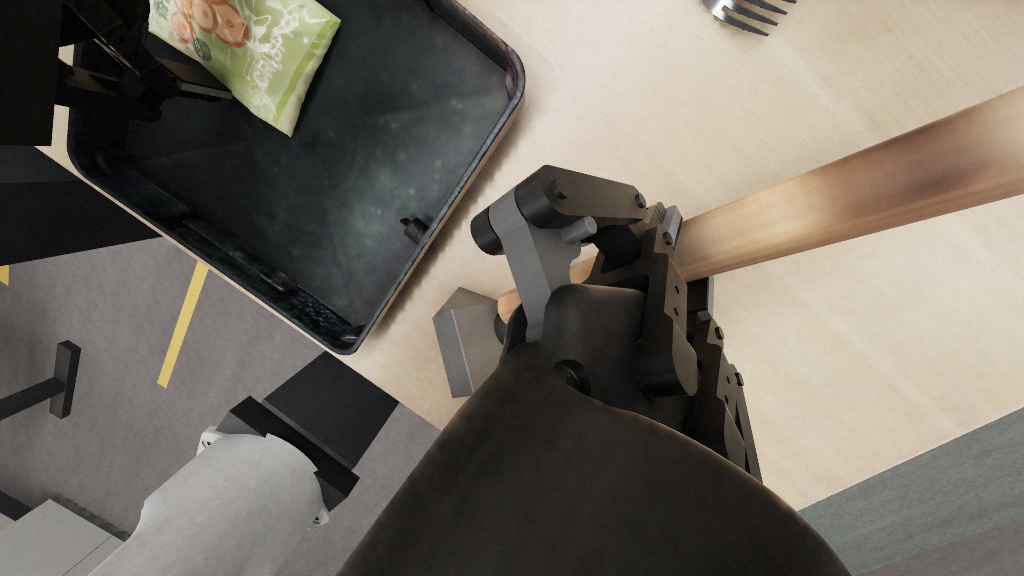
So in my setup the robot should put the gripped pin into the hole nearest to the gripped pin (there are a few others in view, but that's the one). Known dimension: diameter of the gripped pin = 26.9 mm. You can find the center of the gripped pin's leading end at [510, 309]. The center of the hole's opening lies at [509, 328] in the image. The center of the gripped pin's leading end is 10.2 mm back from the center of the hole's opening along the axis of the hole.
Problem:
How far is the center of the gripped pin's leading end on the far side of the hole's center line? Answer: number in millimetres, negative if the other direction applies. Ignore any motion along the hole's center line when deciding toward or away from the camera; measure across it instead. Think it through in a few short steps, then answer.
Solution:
Leading end at [510, 309], hole at [509, 328]
Gap along the axis ≈ 10.2 mm
Pushed straight in, it lands at [501, 312]
Its miss has a component of 2.3 px toward the camera
Scale that way ≈ 0.94 px/mm
Offset = 2.3 / 0.94 = 2.4 mm
Answer: -2.4
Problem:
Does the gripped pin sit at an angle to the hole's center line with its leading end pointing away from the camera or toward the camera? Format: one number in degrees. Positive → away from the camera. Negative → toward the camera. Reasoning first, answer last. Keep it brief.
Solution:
Leading end at [510, 309]
50 mm back along its center line: [561, 292]
If it were straight, that would be at [563, 289]
The difference has a component of 2.9 px toward the camera
At about 0.9 px/mm, that's 2.9 / 0.9 = 3.2 mm
Its back end leans asin(3.2 / 50) = 4° that way, so its leading end points away from the camera
Answer: 4
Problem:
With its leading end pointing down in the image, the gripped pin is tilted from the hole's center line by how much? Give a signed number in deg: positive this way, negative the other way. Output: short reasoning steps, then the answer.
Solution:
Leading end at [510, 309]
50 mm back along its center line: [561, 292]
If it were straight, that would be at [563, 289]
The difference has a component of 2.9 px down in the image
At about 1.58 px/mm, that's 2.9 / 1.58 = 1.8 mm
Its back end leans asin(1.8 / 50) = 2° that way, so its leading end points up in the image
Answer: -2
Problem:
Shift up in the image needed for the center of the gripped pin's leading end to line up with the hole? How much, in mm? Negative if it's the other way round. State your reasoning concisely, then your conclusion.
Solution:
Leading end at [510, 309], hole at [509, 328]
Gap along the axis ≈ 10.2 mm
Pushed straight in, it lands at [501, 312]
Its miss has a component of 17.4 px up in the image
Scale that way ≈ 1.31 px/mm
Offset = 17.4 / 1.31 = 13.3 mm
Answer: -13.3
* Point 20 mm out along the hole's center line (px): [527, 322]
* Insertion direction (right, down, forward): [-0.67, 0.30, 0.67]
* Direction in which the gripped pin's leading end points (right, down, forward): [-0.64, 0.26, 0.72]
